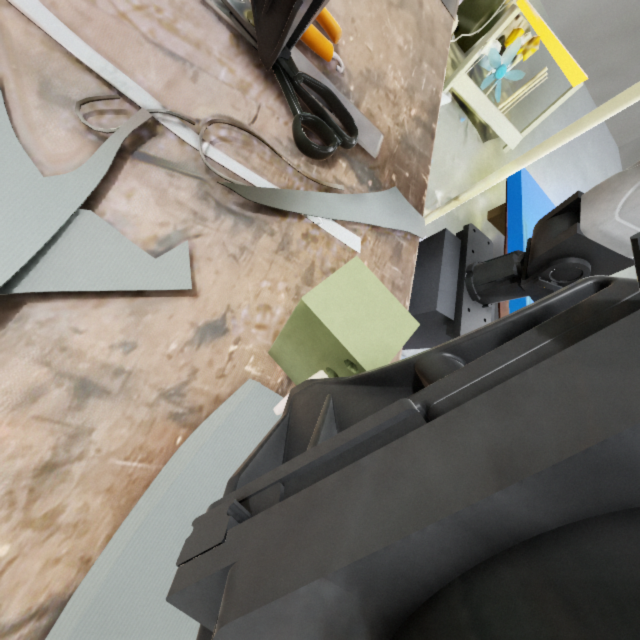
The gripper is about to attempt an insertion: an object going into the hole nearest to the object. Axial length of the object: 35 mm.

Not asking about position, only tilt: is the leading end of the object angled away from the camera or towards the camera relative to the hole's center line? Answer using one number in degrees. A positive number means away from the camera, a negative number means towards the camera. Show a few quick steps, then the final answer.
If it were straight, the object would be seen about 69° from end-on
It's seen about 89° from end-on
Its back end leans 89 - 69 = 20° away from the camera, so its leading end points towards the camera
Final answer: -20

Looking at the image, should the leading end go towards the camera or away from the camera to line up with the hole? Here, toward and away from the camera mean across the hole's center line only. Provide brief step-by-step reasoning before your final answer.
Leading end at [326, 374], hole at [332, 373]
Gap along the axis ≈ 1.4 mm
Pushed straight in, it lands at [328, 373]
Its miss has a component of 2.5 px away from the camera
Scale that way ≈ 0.65 px/mm
Offset = 2.5 / 0.65 = 3.8 mm
Final answer: Towards

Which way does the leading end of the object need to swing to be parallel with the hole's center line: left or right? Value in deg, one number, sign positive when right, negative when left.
-12

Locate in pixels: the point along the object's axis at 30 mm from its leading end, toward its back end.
[282, 406]

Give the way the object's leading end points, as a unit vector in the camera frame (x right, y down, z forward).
[0.83, -0.55, 0.11]
